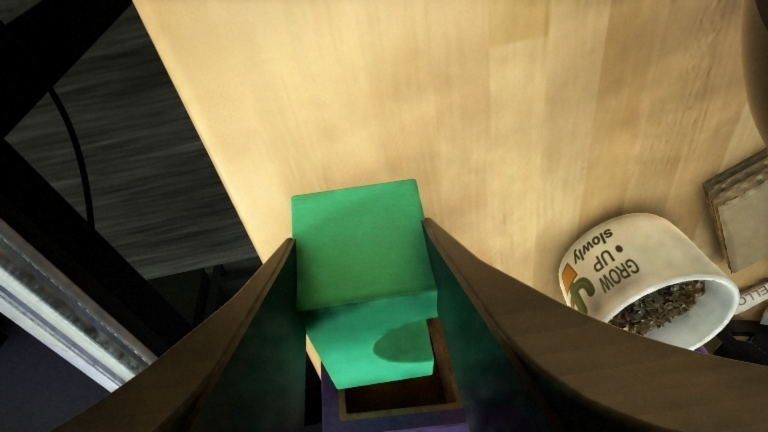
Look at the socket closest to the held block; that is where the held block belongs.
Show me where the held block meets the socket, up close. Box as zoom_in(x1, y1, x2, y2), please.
zoom_in(110, 2, 540, 432)
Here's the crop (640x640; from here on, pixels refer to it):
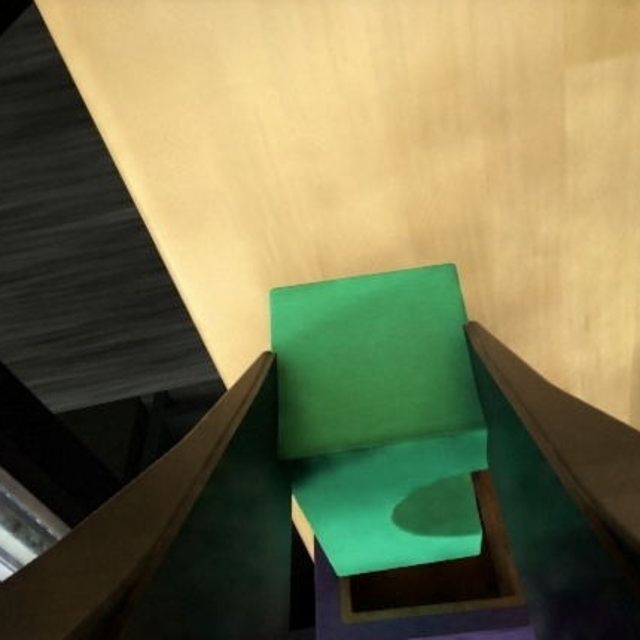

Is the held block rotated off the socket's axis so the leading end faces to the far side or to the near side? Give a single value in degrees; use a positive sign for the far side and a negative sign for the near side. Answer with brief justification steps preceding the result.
If it were straight, the held block would be seen about 36° from end-on
It's seen about 20° from end-on
Its tail end leans 36 - 20 = 16° to the near side, so its leading end points to the far side
Answer: +16

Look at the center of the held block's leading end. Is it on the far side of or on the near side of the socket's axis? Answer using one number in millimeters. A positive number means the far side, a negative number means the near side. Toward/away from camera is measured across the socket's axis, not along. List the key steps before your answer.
Leading end at x=400, y=498, socket at x=423, y=532
Gap along the axis ≈ 9.5 mm
Pushed straight in, it lands at x=399, y=518
Its miss has a component of 12.3 px to the far side
Scale that way ≈ 3.17 px/mm
Offset = 12.3 / 3.17 = 3.9 mm
Answer: +3.9

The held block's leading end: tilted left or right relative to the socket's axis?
Right

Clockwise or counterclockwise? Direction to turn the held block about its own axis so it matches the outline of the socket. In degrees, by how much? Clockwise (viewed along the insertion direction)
0°

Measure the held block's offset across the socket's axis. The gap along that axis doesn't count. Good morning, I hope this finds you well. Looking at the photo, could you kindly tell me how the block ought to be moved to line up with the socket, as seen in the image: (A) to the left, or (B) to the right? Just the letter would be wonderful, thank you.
B
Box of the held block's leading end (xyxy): [327, 427, 480, 577]
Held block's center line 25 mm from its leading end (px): x=393, y=461
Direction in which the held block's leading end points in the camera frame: [0.06, 0.56, 0.82]
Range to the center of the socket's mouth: 19.7 cm
